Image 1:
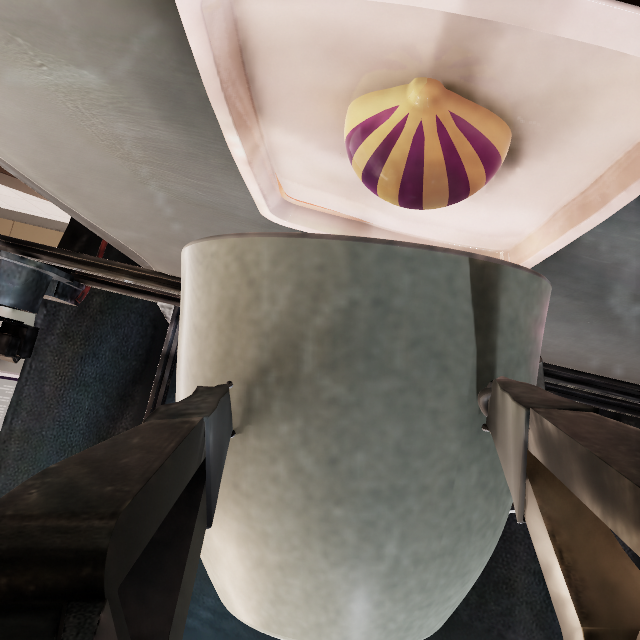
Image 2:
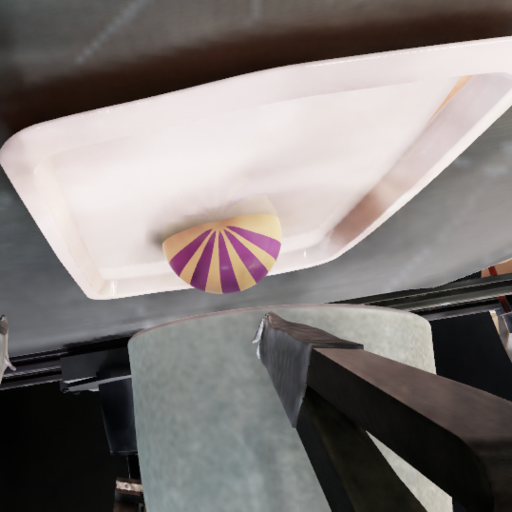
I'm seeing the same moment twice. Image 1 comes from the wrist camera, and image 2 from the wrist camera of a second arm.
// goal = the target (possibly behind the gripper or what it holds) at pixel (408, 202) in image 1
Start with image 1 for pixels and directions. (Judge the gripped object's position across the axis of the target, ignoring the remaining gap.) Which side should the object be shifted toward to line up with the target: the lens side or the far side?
the lens side

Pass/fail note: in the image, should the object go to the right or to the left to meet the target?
To the right

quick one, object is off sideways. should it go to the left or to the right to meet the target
to the right

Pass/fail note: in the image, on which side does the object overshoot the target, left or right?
Left

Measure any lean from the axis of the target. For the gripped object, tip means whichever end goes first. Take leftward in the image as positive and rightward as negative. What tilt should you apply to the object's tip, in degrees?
-8°

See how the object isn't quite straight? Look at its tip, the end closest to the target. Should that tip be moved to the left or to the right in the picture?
Right

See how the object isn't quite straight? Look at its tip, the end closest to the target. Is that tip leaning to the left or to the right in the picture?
Left

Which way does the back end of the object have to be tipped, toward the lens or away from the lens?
Toward the lens

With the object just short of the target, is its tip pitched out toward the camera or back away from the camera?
Out toward the camera
